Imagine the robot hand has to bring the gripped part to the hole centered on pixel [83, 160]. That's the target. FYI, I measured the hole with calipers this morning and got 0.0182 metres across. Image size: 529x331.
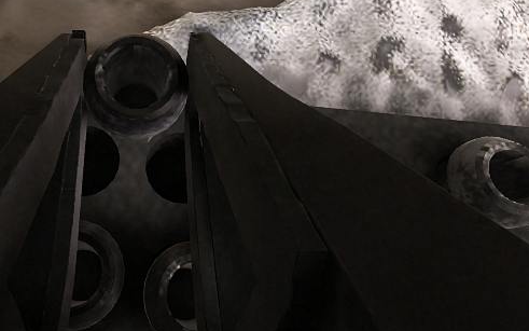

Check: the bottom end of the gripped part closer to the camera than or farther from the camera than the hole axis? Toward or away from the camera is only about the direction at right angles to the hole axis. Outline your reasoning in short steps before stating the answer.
Lower end at (134, 110), hole at (83, 160)
Gap along the axis ≈ 9.7 mm
Pushed straight in, it lands at (134, 123)
Its miss has a component of 30.3 px farther from the camera
Scale that way ≈ 3.66 px/mm
Offset = 30.3 / 3.66 = 8.3 mm
Answer: farther

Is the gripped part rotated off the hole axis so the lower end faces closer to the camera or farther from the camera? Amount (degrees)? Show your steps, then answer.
Lower end at (134, 110)
20 mm back along its center line: (136, 87)
If it were straight, that would be at (136, 77)
The difference has a component of 9.6 px closer to the camera
At about 4.37 px/mm, that's 9.6 / 4.37 = 2.2 mm
Its upper end leans asin(2.2 / 20) = 6° that way, so its lower end points farther from the camera
Answer: farther, 6°

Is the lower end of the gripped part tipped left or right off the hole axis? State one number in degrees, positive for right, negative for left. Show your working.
Lower end at (134, 110)
20 mm back along its center line: (136, 87)
If it were straight, that would be at (136, 77)
The difference has a component of 1.9 px left
At about 4.76 px/mm, that's 1.9 / 4.76 = 0.4 mm
Its upper end leans asin(0.4 / 20) = 1° that way, so its lower end points right
Answer: 1
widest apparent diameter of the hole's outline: 73 px
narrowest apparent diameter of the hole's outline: 69 px
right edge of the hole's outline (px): (119, 155)
